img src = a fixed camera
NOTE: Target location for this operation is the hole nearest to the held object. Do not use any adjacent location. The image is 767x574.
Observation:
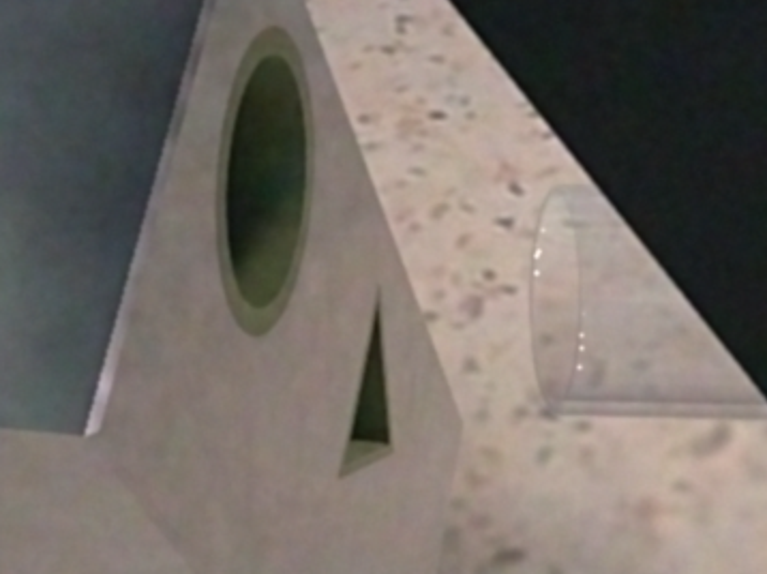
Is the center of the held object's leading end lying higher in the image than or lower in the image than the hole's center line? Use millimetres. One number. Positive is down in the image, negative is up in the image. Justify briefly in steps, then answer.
Leading end at [555, 299], hole at [268, 182]
Gap along the axis ≈ 21.6 mm
Pushed straight in, it lands at [228, 274]
Its miss has a component of 94.6 px down in the image
Scale that way ≈ 15.02 px/mm
Offset = 94.6 / 15.02 = 6.3 mm
So: 6.3
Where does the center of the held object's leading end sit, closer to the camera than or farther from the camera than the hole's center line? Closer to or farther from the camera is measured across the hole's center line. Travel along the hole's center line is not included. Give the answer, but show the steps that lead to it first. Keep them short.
Leading end at [555, 299], hole at [268, 182]
Gap along the axis ≈ 21.6 mm
Pushed straight in, it lands at [228, 274]
Its miss has a component of 33.8 px closer to the camera
Scale that way ≈ 4.8 px/mm
Offset = 33.8 / 4.8 = 7.0 mm
So: Closer
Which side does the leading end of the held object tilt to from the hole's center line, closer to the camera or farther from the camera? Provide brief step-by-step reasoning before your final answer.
Leading end at [555, 299]
10 mm back along its center line: [715, 300]
If it were straight, that would be at [716, 312]
The difference has a component of 0.9 px closer to the camera
At about 1.43 px/mm, that's 0.9 / 1.43 = 0.6 mm
Its rear end leans asin(0.6 / 10) = 3° that way, so its leading end points farther from the camera
So: Farther
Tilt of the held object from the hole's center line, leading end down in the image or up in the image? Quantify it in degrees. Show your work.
Leading end at [555, 299]
10 mm back along its center line: [715, 300]
If it were straight, that would be at [716, 312]
The difference has a component of 11.4 px up in the image
At about 16.31 px/mm, that's 11.4 / 16.31 = 0.7 mm
Its rear end leans asin(0.7 / 10) = 4° that way, so its leading end points down in the image
So: Down, 4°
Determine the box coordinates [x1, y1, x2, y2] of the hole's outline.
[225, 54, 306, 308]
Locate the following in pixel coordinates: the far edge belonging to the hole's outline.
[305, 187]
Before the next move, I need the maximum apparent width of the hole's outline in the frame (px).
255 px
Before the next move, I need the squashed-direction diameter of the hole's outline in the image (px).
79 px
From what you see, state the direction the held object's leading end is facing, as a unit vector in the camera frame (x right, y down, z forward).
[-0.96, 0.00, 0.27]
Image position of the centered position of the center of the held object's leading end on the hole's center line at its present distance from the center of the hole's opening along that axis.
[580, 203]
